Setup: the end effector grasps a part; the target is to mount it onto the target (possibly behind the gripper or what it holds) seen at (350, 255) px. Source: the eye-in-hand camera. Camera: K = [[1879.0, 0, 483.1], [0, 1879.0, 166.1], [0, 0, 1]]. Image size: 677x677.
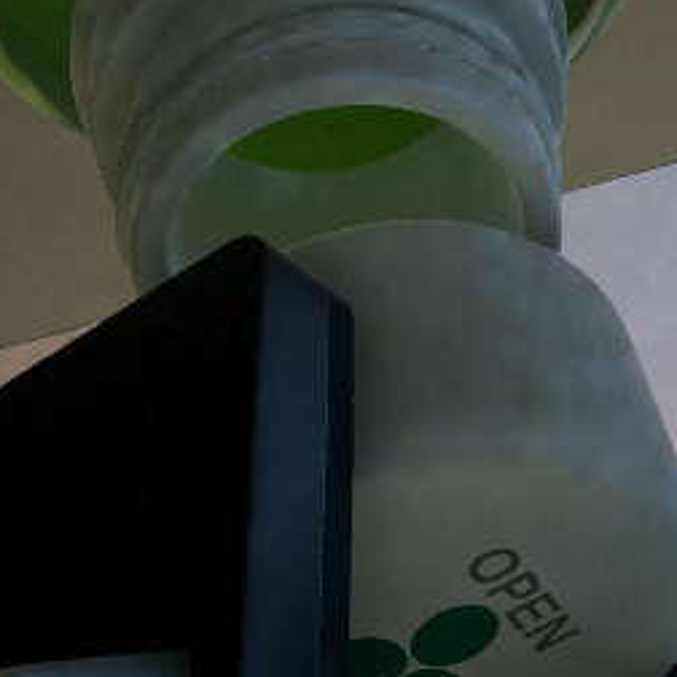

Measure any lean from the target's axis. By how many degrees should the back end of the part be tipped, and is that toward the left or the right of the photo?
4°, toward the left.
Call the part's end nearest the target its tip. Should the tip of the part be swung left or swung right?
It should be swung right.
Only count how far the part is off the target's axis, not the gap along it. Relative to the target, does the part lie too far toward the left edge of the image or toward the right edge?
It lies too far toward the right edge.
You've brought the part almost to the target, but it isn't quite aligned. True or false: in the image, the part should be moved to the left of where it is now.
True
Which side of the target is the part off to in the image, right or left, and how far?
Right, 0.7 mm
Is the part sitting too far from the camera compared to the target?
Yes
